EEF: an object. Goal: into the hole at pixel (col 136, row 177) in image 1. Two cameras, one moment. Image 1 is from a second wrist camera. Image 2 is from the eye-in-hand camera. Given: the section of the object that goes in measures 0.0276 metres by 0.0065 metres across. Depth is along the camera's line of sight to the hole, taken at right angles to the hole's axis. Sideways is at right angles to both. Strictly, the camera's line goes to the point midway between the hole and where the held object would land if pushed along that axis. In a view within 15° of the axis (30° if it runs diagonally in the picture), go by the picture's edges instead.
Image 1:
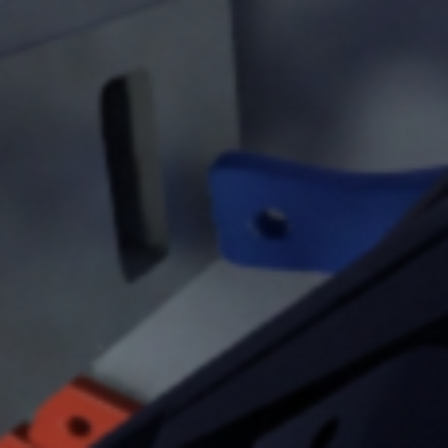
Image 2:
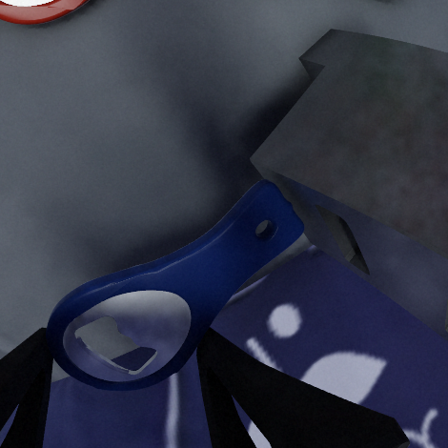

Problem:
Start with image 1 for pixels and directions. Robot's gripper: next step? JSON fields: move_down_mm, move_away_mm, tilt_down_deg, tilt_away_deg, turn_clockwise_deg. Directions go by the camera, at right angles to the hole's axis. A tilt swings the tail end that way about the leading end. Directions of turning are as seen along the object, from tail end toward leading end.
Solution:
{"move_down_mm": -2.5, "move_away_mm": -21.5, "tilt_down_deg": 2, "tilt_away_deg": -7, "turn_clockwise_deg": 11}
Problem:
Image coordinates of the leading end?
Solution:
(215, 206)
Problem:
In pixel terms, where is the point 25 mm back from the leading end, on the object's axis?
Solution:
(352, 226)
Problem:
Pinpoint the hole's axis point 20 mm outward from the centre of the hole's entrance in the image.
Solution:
(253, 197)
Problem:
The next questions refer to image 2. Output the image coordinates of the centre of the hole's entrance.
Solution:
(346, 243)
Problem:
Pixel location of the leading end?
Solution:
(288, 201)
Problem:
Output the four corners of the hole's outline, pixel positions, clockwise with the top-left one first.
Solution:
(312, 202), (345, 219), (372, 277), (346, 260)
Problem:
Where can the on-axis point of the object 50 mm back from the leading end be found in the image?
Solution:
(166, 307)
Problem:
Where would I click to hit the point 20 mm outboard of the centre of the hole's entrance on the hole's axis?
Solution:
(302, 296)
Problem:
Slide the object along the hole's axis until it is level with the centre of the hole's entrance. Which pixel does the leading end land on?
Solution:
(292, 197)
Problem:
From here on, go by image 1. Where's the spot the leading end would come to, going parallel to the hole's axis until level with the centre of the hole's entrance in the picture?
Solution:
(206, 205)
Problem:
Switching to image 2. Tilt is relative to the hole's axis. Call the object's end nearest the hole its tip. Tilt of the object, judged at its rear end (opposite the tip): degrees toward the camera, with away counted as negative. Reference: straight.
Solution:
-3°
